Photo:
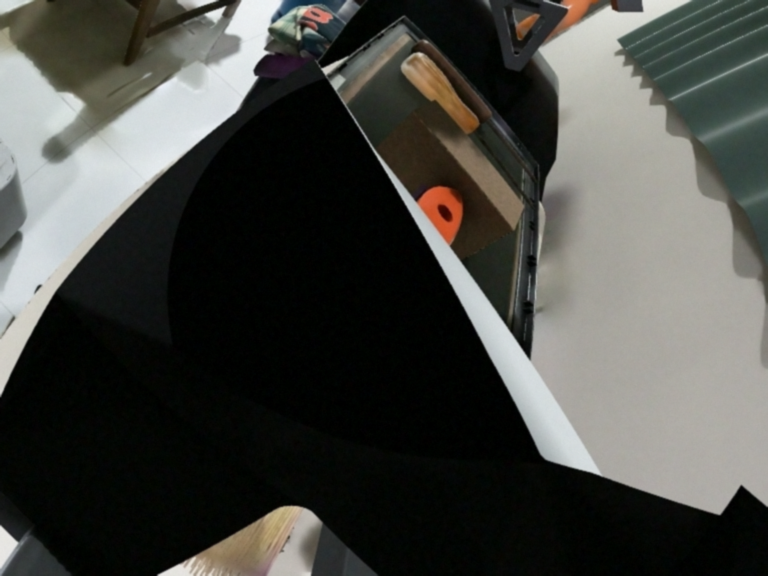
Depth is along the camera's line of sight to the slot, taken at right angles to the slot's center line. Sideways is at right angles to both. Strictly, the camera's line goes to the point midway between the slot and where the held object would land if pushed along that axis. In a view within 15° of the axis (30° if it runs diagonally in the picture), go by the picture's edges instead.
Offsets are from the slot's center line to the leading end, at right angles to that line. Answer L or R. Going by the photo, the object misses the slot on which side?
R
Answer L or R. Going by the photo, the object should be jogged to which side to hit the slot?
L
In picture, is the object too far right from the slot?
Yes
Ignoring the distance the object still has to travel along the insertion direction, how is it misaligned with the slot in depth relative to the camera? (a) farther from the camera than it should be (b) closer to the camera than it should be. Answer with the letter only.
b
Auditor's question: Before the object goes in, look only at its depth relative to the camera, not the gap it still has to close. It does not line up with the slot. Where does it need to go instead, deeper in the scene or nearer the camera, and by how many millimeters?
Deeper in the scene, 15.3 mm
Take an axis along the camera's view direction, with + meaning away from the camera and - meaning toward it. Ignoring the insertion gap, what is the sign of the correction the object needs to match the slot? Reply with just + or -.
+
